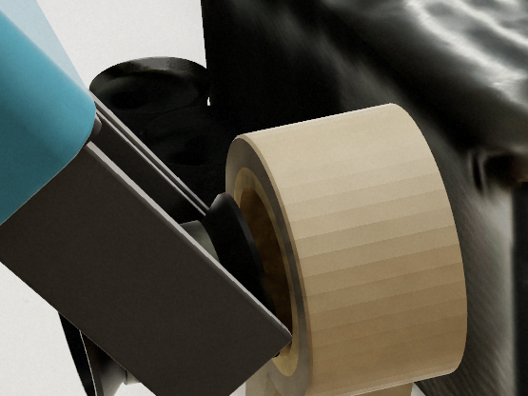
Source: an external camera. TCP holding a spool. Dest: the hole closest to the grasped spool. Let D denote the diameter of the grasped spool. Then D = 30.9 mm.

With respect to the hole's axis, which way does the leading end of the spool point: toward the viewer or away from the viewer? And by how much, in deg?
toward, 3°
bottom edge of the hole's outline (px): (284, 357)
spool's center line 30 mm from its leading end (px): (92, 324)
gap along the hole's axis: 3.6 mm
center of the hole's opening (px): (265, 271)
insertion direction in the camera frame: [0.96, -0.20, 0.19]
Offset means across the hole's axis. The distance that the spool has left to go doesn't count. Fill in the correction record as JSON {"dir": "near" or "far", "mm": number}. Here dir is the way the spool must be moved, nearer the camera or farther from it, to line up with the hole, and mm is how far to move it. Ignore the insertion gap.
{"dir": "far", "mm": 3.6}
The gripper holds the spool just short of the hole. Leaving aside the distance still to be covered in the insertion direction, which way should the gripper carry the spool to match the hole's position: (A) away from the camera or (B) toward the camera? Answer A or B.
A
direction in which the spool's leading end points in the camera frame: [0.95, -0.29, 0.14]
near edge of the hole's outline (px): (284, 267)
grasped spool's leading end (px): (250, 274)
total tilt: 6°
